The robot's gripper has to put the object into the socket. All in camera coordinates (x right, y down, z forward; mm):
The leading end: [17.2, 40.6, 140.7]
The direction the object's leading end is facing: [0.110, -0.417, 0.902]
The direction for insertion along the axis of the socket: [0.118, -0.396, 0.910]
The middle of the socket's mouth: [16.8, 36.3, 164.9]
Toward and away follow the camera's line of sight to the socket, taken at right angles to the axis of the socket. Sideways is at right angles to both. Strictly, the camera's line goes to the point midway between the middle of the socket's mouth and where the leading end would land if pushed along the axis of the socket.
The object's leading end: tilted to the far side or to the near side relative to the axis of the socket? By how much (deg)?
1.3 deg to the near side

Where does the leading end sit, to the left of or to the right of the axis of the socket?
right

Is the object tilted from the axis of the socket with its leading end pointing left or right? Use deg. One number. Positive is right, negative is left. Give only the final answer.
-0.4

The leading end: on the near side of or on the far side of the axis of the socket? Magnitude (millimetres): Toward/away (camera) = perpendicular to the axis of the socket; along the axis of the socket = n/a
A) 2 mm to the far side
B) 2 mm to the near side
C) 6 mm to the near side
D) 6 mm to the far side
C
